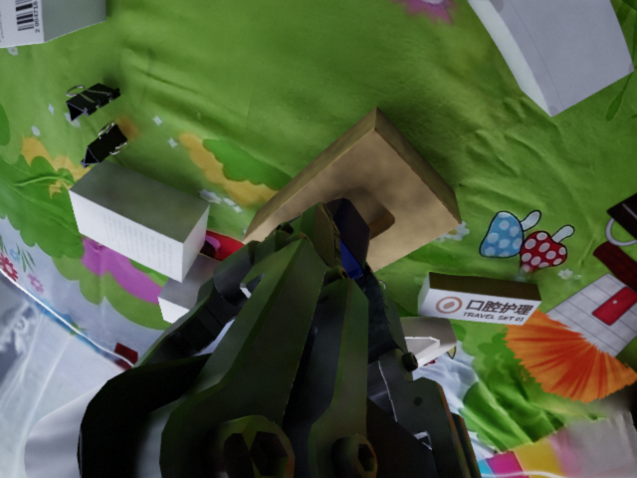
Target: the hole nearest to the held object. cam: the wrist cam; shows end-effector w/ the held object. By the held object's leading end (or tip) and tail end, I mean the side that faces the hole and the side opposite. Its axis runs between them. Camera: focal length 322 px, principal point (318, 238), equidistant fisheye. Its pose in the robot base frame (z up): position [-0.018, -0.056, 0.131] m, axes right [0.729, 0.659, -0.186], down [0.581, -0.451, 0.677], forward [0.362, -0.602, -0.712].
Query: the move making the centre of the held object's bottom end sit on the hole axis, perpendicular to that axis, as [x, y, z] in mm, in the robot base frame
[6.6, 5.3, 0.0]
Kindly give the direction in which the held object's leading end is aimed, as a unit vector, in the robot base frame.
[0.12, 0.03, -0.99]
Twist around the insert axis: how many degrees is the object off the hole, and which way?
10°, clockwise
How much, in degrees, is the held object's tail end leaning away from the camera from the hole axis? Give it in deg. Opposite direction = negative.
-2
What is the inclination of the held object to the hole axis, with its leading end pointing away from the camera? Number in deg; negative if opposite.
2
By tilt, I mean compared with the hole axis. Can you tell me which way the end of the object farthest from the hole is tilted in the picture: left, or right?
Left
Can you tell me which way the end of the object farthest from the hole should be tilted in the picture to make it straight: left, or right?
Right
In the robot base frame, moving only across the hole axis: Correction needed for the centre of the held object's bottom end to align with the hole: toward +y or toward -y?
+y
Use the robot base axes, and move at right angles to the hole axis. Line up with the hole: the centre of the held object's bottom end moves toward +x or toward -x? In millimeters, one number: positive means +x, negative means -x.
6.6
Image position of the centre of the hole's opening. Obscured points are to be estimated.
(338, 230)
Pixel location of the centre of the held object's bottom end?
(319, 232)
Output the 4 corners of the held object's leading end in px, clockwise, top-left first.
(268, 229), (346, 192), (376, 234), (297, 263)
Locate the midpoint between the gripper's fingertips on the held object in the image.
(334, 229)
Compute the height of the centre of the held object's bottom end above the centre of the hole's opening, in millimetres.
3.4 mm
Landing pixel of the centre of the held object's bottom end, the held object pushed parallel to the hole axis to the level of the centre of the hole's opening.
(320, 227)
